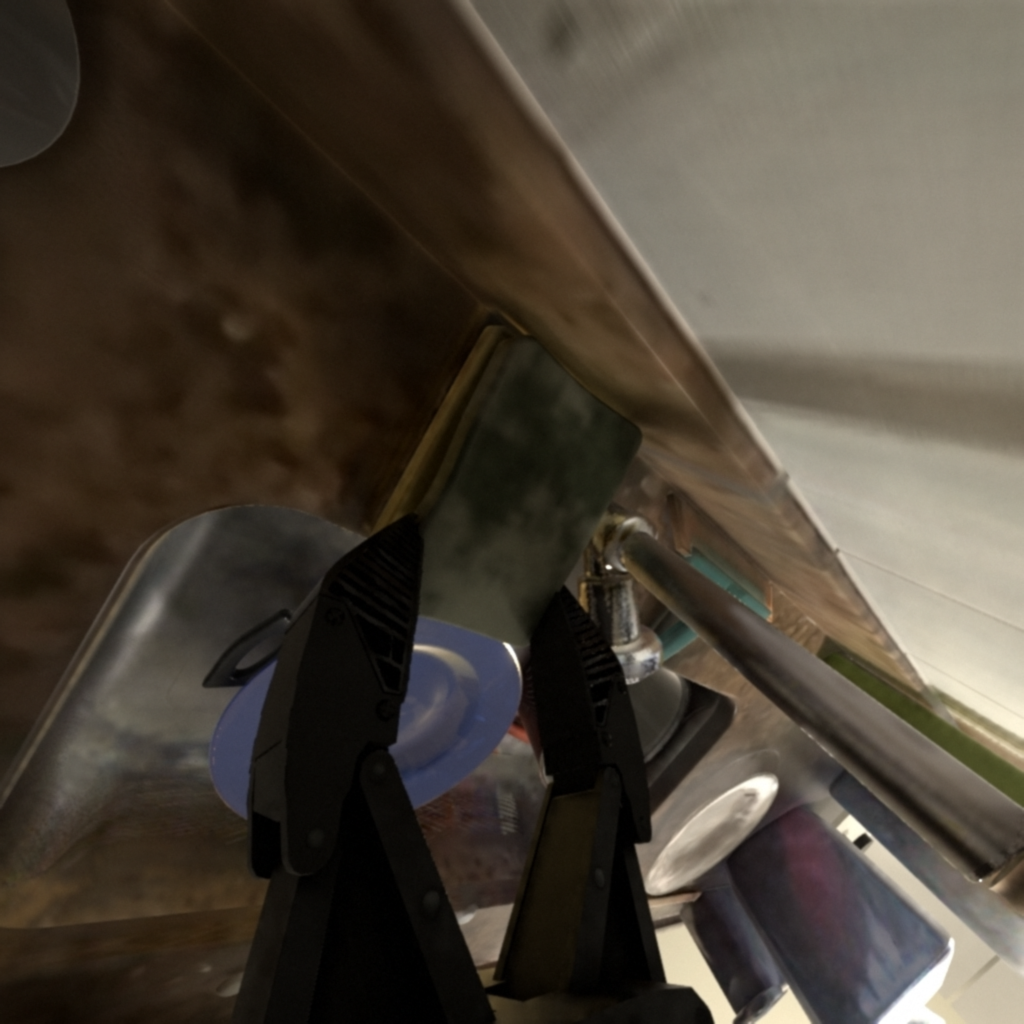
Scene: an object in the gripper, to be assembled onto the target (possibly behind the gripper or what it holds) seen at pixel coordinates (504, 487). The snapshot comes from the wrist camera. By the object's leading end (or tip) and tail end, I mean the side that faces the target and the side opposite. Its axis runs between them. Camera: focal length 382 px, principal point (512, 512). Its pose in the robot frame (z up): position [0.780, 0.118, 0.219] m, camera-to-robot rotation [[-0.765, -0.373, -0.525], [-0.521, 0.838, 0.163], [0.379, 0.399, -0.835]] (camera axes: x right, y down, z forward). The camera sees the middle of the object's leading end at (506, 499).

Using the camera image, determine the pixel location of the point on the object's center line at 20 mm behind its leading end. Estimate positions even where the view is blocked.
(527, 513)
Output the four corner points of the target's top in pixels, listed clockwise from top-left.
(501, 321), (625, 422), (506, 604), (367, 560)
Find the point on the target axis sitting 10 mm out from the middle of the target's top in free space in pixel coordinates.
(512, 495)
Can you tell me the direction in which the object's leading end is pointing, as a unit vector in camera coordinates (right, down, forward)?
[-0.43, -0.29, 0.86]
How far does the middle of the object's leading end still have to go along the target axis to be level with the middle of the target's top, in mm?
11.4 mm
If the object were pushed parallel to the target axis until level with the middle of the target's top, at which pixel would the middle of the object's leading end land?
(497, 490)
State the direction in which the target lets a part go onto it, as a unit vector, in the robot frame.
[0.00, 0.00, -1.00]
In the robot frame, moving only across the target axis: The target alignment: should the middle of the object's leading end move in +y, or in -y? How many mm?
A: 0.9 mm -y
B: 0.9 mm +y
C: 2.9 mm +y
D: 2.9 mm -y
D
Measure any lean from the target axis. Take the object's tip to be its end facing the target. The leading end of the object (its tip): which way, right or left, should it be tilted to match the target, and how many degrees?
Right, 3°
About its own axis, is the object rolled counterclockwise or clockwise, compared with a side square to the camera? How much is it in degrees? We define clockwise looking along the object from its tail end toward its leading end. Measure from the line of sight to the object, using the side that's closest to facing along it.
counterclockwise, 5 degrees
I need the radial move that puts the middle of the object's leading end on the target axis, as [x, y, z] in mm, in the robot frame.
[-2.4, -2.9, 0.0]
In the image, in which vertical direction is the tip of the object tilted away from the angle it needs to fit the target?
Down
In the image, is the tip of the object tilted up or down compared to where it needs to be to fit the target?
down
